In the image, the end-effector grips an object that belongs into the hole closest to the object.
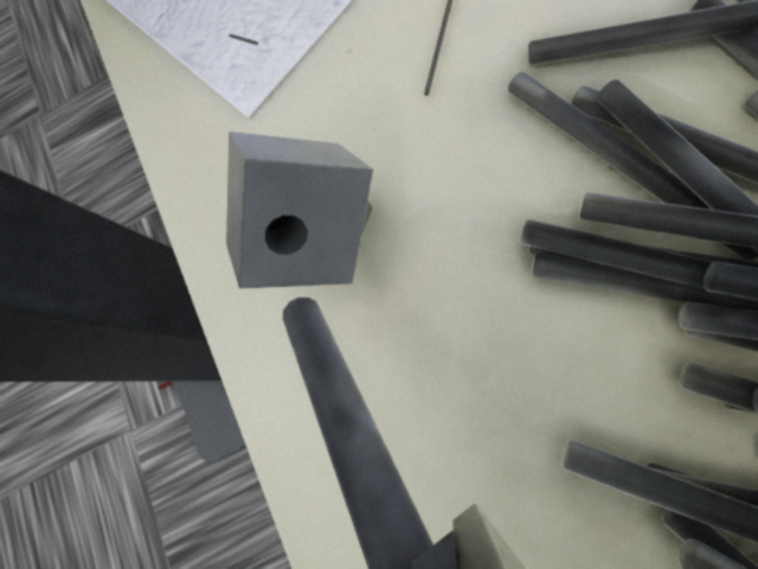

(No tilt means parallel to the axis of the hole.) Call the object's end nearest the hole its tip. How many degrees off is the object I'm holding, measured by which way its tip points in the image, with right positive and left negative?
2°

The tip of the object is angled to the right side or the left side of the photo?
It is angled to the right side.

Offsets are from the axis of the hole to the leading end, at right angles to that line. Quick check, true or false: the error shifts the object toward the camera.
False

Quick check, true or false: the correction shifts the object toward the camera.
True

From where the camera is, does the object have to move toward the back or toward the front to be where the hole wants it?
front

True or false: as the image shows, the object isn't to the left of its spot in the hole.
False

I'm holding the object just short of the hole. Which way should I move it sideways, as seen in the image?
Right.

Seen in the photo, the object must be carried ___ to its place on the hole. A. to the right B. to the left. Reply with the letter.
A
